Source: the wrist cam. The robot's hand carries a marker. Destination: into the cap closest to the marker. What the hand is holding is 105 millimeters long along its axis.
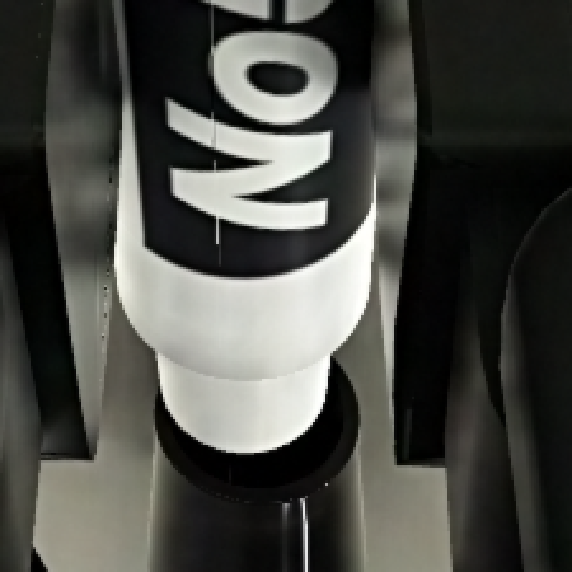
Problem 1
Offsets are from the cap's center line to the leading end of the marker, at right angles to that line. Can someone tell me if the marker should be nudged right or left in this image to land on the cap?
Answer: It should be nudged right.

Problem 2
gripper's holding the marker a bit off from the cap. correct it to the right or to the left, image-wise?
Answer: to the right

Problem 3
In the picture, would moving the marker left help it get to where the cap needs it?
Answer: No

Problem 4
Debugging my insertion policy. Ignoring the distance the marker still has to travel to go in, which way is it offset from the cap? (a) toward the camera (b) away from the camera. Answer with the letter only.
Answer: a
